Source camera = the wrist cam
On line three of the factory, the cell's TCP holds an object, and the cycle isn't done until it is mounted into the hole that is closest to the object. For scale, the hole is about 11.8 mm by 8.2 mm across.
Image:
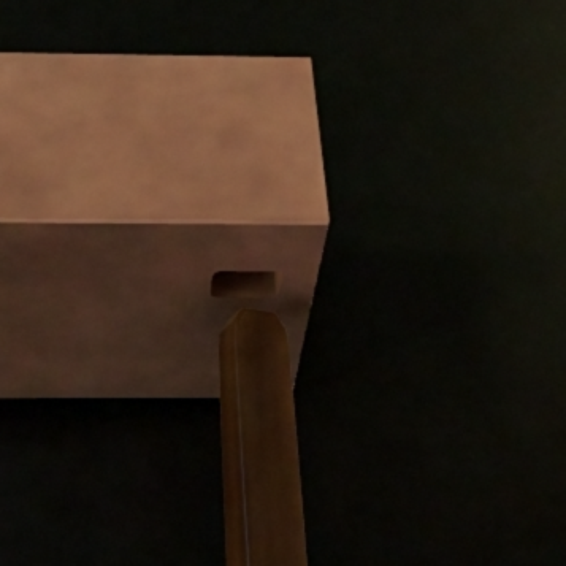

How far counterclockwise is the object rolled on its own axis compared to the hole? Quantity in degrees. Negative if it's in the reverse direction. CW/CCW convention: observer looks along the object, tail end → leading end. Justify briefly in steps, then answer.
Across its leading end, its midline runs from (229, 311) to (273, 318)
Matched to the hole, that would run from (227, 315) to (276, 315)
So it's rolled about 22° clockwise
So: -22
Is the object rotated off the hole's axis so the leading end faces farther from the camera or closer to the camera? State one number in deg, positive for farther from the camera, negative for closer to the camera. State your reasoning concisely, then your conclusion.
Leading end at (251, 315)
30 mm back along its center line: (260, 500)
If it were straight, that would be at (259, 494)
The difference has a component of 6.9 px farther from the camera
At about 2.43 px/mm, that's 6.9 / 2.43 = 2.8 mm
Its tail end leans asin(2.8 / 30) = 5° that way, so its leading end points closer to the camera
So: -5
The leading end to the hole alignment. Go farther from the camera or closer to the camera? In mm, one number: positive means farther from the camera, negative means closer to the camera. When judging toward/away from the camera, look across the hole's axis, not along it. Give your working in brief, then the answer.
Leading end at (251, 315), hole at (245, 284)
Gap along the axis ≈ 3.7 mm
Pushed straight in, it lands at (251, 296)
Its miss has a component of 11.6 px farther from the camera
Scale that way ≈ 3.15 px/mm
Offset = 11.6 / 3.15 = 3.7 mm
So: -3.7
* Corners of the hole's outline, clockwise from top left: (211, 271), (283, 271), (279, 297), (210, 297)
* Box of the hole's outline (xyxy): [210, 271, 283, 297]
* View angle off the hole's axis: 58°
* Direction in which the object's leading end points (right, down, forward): [-0.03, -0.82, 0.57]
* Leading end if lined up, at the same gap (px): (246, 304)
